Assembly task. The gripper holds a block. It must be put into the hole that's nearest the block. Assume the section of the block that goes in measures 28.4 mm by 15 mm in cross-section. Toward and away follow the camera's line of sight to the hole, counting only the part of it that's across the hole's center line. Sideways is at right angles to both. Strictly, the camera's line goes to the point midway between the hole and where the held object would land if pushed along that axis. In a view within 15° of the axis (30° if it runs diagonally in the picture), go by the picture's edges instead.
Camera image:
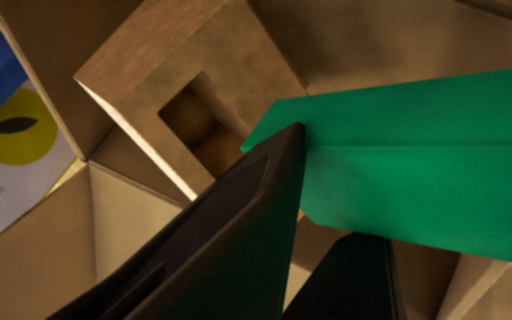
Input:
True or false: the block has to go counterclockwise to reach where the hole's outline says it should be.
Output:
False.
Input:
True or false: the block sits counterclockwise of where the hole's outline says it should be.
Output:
True.
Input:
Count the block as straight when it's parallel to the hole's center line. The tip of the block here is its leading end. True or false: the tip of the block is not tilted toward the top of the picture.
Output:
True
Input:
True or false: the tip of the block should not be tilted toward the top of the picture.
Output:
False
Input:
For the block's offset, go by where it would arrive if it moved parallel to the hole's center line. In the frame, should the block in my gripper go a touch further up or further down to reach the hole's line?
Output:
down
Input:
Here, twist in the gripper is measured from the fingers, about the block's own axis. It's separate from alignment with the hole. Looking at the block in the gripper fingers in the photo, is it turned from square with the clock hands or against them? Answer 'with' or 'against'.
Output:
against
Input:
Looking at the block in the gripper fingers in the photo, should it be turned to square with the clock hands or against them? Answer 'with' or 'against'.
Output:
with
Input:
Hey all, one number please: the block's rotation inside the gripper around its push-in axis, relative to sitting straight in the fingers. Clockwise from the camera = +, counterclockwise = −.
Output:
-3°
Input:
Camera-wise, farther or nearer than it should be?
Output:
Farther
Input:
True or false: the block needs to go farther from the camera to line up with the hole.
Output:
False
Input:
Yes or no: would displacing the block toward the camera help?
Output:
Yes
